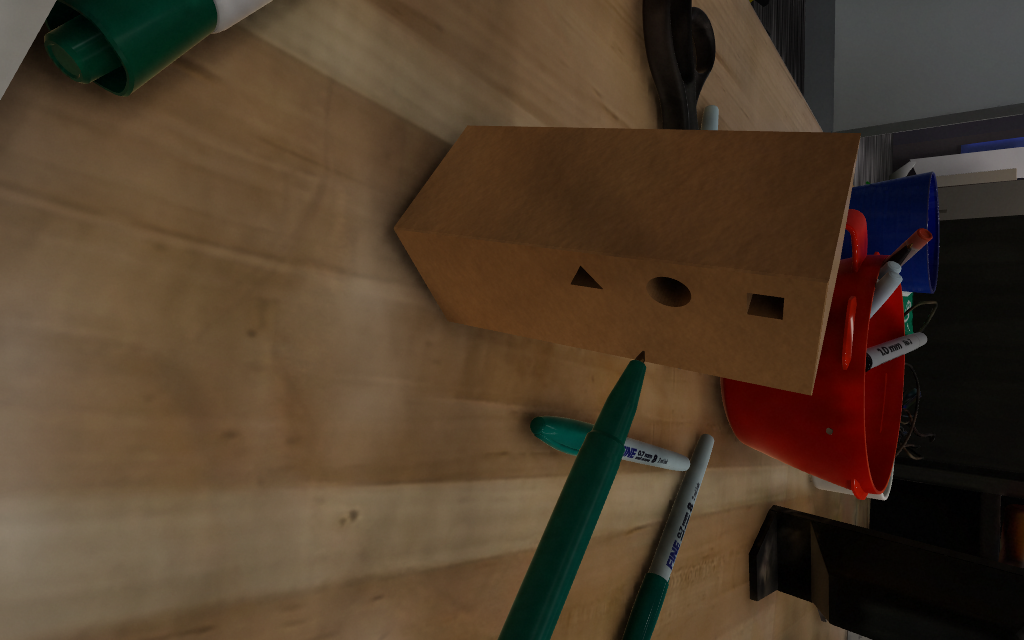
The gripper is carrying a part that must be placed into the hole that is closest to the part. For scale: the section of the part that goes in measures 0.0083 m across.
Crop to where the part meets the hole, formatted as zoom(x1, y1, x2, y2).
zoom(470, 200, 740, 470)
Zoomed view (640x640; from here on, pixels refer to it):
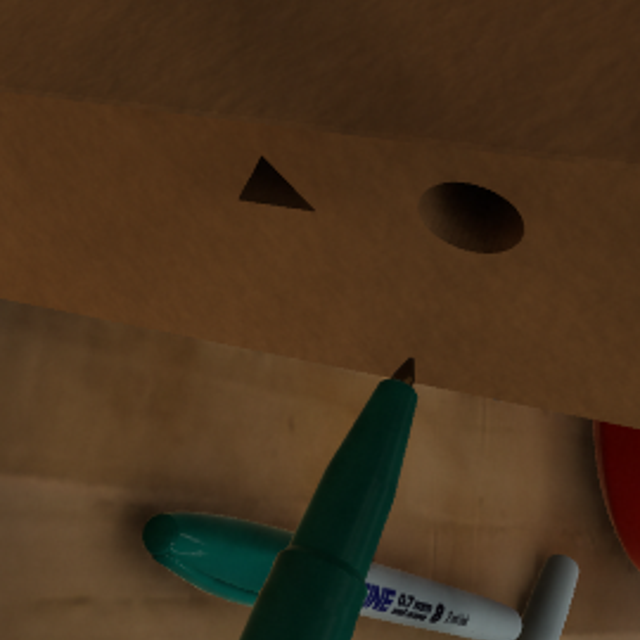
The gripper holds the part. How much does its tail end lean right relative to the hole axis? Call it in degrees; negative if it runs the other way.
-1
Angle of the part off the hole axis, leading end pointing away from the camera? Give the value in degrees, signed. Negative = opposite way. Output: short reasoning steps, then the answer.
If it were straight, the part would be seen about 59° from end-on
It's seen about 65° from end-on
Its tail end leans 65 - 59 = 6° away from the camera, so its leading end points towards the camera
=> -6
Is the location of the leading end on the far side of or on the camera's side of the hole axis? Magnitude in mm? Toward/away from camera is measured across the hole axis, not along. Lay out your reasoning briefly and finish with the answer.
Leading end at (411, 358), hole at (470, 218)
Gap along the axis ≈ 15.3 mm
Pushed straight in, it lands at (461, 230)
Its miss has a component of 13.8 px away from the camera
Scale that way ≈ 6.44 px/mm
Offset = 13.8 / 6.44 = 2.1 mm
=> 2.1 mm to the far side
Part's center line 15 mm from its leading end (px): (350, 505)
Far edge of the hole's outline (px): (458, 248)
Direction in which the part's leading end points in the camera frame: [0.43, -0.82, 0.38]
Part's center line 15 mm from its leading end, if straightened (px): (357, 500)
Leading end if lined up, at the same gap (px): (420, 348)
